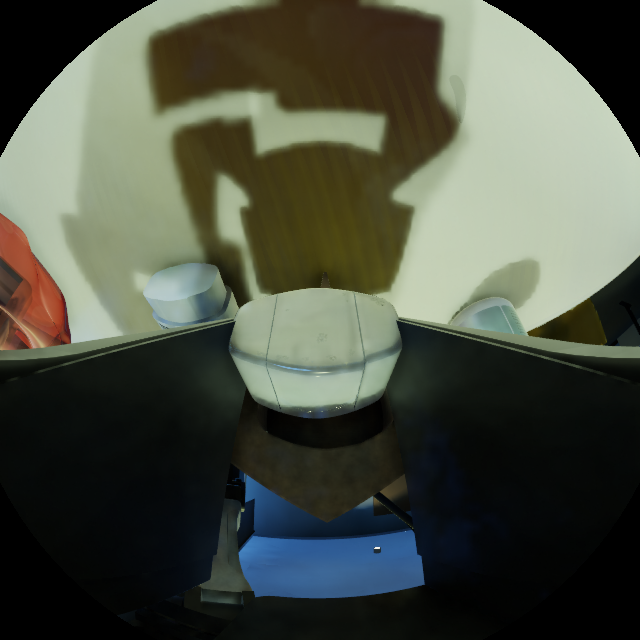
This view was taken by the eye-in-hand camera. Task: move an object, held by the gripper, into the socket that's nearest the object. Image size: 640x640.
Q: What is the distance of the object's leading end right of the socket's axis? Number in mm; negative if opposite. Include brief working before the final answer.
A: Leading end at [317, 376], socket at [326, 402]
Gap along the axis ≈ 4.1 mm
Pushed straight in, it lands at [317, 381]
Its miss has a component of 9.2 px left
Scale that way ≈ 2.91 px/mm
Offset = 9.2 / 2.91 = 3.2 mm
Final answer: -3.2

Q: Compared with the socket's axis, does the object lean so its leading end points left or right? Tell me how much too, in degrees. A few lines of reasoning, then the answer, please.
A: Leading end at [317, 376]
20 mm back along its center line: [315, 338]
If it were straight, that would be at [316, 345]
The difference has a component of 1.1 px left
At about 3.69 px/mm, that's 1.1 / 3.69 = 0.3 mm
Its back end leans asin(0.3 / 20) = 1° that way, so its leading end points right
Final answer: right, 1°

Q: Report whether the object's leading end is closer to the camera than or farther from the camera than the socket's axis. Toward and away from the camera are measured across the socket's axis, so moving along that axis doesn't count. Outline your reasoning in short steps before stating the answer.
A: Leading end at [317, 376], socket at [326, 402]
Gap along the axis ≈ 4.1 mm
Pushed straight in, it lands at [317, 381]
Its miss has a component of 21.3 px farther from the camera
Scale that way ≈ 2.68 px/mm
Offset = 21.3 / 2.68 = 7.9 mm
Final answer: farther

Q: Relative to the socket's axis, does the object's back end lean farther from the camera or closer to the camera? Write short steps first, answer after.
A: If it were straight, the object would be seen about 25° from end-on
It's seen about 31° from end-on
Its back end leans 31 - 25 = 6° farther from the camera, so its leading end points closer to the camera
Final answer: farther
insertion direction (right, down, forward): [0.00, 0.61, 0.79]
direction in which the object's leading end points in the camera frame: [0.01, 0.70, 0.72]
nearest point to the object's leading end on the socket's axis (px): [326, 398]
